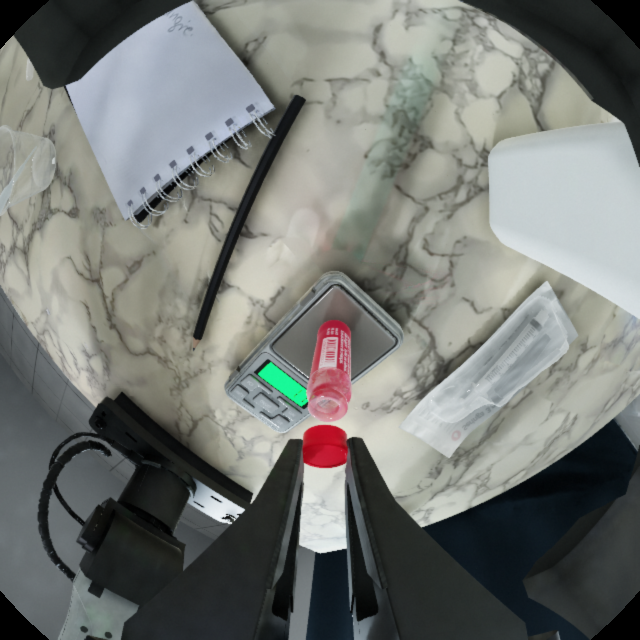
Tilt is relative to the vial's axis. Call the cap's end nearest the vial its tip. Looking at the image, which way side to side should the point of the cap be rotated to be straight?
Right

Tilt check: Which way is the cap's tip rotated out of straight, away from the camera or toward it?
The tip is rotated 8.1° toward the camera.

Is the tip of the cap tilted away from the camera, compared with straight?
No

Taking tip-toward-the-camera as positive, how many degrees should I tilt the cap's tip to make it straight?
-8.1 degrees

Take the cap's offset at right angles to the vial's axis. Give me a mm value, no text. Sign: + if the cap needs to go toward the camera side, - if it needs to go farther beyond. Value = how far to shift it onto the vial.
3
